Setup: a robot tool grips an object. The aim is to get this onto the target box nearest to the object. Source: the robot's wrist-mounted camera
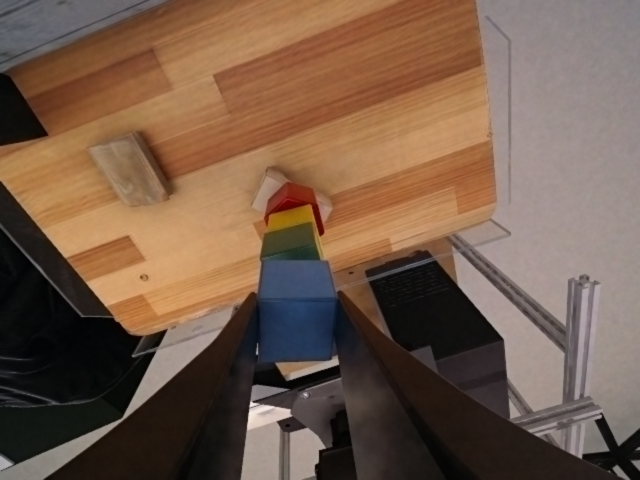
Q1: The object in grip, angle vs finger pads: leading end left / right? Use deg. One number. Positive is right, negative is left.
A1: 0
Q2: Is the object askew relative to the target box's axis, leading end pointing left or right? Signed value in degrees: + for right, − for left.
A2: -1
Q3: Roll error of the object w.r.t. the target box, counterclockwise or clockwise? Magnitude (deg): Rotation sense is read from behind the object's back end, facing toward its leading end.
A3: Clockwise, 16°
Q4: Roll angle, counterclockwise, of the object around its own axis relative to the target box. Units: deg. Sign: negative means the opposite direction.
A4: -16
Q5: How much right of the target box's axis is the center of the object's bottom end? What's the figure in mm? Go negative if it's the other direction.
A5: 0
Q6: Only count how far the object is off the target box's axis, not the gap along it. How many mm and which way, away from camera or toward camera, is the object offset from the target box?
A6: 5 mm toward the camera.
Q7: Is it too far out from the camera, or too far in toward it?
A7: Too far in toward the camera, 5 mm.
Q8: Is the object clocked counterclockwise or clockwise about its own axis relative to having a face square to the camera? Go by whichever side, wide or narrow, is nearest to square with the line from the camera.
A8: Clockwise
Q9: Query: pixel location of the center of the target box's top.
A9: [294, 274]
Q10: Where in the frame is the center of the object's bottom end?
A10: [294, 288]
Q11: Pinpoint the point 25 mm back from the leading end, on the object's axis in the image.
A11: [296, 328]
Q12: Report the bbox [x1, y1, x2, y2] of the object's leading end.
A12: [261, 259, 329, 316]
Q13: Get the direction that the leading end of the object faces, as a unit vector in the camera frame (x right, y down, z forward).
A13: [-0.10, -0.45, 0.89]
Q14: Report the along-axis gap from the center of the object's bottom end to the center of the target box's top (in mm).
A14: 20 mm
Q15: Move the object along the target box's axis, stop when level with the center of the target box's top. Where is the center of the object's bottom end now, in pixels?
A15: [294, 265]
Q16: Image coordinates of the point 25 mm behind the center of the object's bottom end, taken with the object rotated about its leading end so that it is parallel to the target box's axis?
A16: [295, 328]
